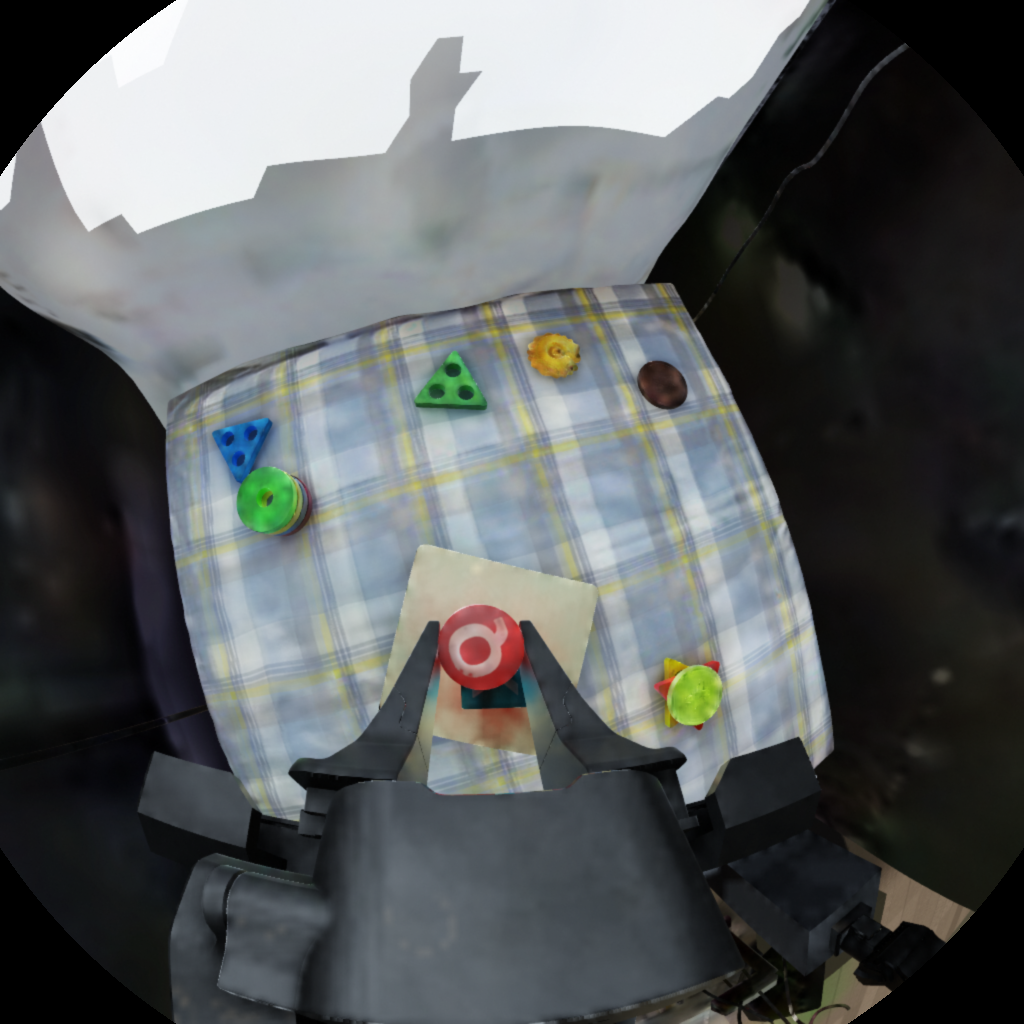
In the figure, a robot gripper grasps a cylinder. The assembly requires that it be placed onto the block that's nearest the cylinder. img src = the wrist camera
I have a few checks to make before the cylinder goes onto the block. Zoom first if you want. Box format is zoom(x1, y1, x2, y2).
zoom(310, 530, 560, 780)
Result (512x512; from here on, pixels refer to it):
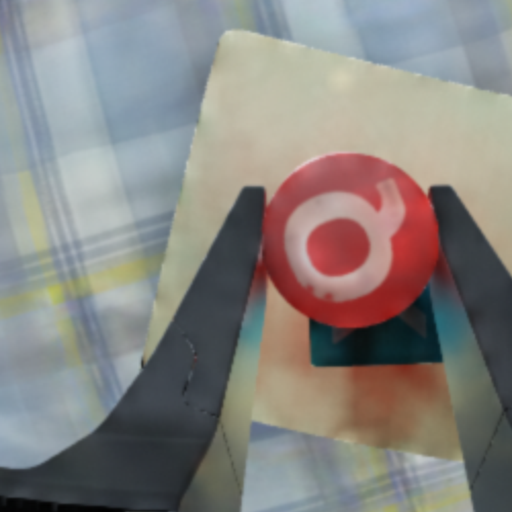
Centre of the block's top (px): (379, 299)
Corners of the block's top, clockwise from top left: (306, 230), (448, 227), (450, 364), (309, 368)
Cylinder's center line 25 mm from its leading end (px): (349, 239)
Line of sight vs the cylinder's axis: 6°
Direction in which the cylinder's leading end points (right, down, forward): [-0.11, 0.21, 0.97]
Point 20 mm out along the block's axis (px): (387, 319)
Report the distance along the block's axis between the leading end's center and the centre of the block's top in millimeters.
Can't tell exactly from nearly end-on: roughly 0 to 8 mm. A look from the side would settle it.
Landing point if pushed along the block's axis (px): (344, 225)
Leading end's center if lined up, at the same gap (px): (379, 301)
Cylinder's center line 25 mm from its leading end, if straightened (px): (349, 240)
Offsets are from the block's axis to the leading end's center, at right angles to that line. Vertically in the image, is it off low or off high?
High
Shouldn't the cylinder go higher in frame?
No
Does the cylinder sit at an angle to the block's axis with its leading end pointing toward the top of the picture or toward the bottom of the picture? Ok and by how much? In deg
0°
